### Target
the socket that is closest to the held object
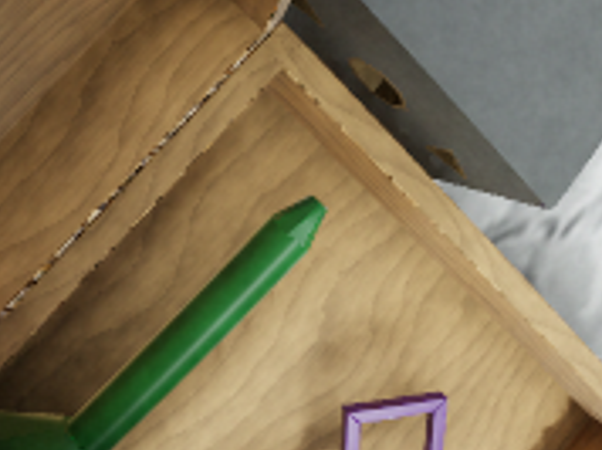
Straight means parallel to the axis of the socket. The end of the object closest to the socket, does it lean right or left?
It leans right.
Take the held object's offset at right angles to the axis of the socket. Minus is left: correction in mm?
-6.1 mm
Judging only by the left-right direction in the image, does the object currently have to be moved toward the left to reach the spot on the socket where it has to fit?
Yes
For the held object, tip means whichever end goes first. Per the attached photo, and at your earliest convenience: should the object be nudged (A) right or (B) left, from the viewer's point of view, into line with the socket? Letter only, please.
B
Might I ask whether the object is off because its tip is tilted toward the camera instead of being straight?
Yes
